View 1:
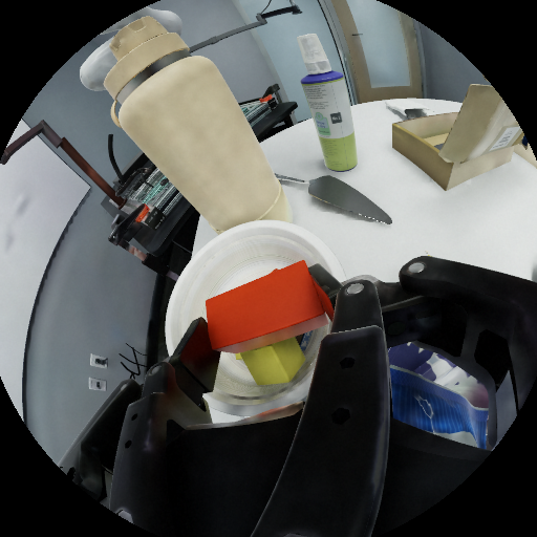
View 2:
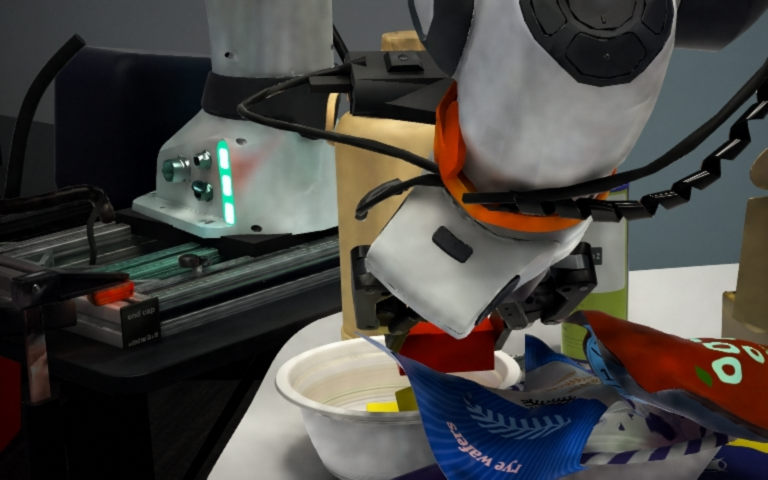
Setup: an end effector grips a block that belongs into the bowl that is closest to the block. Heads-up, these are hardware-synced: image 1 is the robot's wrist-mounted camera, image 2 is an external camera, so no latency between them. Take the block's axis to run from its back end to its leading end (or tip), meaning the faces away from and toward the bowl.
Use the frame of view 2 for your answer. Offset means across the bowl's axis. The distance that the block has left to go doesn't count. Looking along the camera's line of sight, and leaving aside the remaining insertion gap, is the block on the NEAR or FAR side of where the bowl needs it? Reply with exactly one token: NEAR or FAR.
NEAR

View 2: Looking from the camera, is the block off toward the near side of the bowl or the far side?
Near side

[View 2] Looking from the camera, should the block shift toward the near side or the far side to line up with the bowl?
Far side

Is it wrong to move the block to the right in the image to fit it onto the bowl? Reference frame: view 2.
Yes
